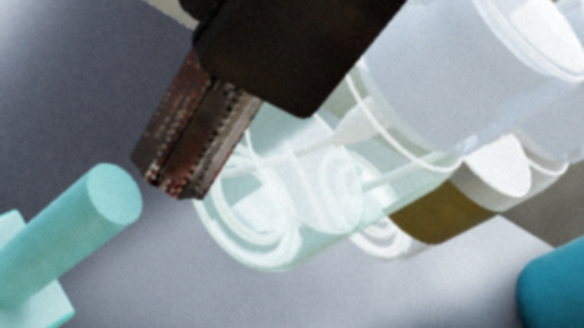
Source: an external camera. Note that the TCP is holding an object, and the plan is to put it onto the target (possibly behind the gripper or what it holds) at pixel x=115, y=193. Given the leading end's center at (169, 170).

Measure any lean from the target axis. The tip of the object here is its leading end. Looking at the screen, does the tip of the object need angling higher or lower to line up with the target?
Higher

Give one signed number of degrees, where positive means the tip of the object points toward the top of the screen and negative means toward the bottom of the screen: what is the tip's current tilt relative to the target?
-18

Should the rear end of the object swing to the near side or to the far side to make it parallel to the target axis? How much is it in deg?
10° to the near side

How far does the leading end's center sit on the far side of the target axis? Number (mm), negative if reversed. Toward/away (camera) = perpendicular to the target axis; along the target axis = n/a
5.8

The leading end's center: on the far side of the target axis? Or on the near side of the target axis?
far side
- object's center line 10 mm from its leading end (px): (195, 126)
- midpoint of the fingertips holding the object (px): (235, 53)
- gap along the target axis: 8.2 mm
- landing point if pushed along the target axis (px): (142, 191)
